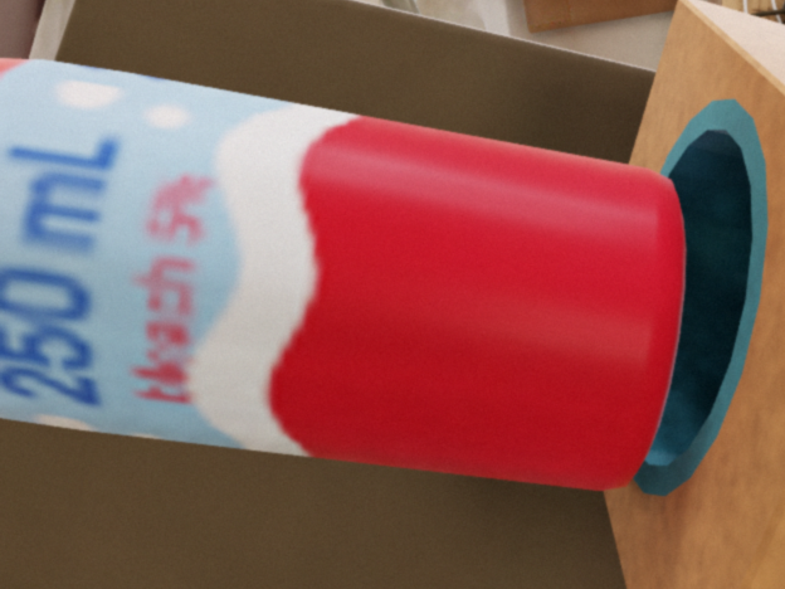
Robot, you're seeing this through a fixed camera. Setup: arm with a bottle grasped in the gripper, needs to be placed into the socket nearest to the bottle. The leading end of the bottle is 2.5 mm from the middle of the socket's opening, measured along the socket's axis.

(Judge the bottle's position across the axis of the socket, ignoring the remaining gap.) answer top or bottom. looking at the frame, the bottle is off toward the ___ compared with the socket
bottom
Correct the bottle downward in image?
No
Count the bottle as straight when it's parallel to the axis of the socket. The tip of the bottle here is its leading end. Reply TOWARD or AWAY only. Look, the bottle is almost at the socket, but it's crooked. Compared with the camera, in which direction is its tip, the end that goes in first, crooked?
TOWARD
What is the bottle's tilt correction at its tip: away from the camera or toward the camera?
The tip needs 7° away from the camera.
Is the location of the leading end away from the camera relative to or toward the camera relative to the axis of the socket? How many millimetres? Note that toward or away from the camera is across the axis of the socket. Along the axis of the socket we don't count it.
1.9 mm away
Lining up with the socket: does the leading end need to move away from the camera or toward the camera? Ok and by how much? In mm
1.9 mm toward
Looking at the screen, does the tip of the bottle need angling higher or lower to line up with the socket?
Lower
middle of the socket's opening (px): (678, 297)
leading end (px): (650, 334)
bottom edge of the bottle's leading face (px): (626, 485)
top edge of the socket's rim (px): (709, 129)
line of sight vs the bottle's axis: 79 degrees
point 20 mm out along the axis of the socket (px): (540, 271)
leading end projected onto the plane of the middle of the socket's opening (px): (666, 337)
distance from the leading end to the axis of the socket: 6.1 mm
